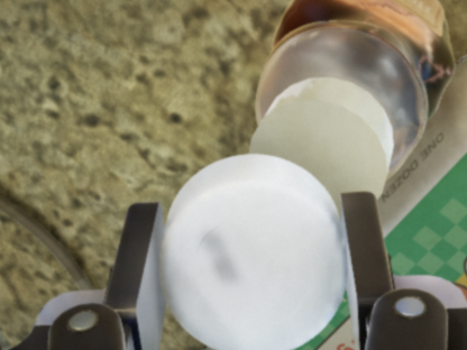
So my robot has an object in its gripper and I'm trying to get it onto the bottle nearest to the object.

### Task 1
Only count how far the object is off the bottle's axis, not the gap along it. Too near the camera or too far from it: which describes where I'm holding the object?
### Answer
Too far from it.
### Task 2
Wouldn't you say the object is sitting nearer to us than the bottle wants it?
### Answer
No
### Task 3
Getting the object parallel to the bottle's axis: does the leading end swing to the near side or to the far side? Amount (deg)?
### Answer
near side, 17 degrees
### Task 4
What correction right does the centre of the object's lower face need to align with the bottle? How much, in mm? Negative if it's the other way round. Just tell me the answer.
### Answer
6.4
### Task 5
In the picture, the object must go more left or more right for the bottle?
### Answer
More right
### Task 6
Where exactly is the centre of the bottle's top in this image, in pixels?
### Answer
[316, 165]
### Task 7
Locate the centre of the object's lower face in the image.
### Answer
[253, 239]
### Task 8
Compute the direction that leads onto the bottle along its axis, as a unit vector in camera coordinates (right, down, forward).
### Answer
[0.28, -0.39, 0.87]
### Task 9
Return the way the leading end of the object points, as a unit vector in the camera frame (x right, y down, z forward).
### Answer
[0.04, -0.20, 0.98]
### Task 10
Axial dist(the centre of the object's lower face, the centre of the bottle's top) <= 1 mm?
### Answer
no
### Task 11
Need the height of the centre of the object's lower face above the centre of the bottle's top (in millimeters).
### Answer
24.6 mm
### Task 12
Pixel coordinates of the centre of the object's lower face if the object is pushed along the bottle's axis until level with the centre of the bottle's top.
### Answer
[277, 189]
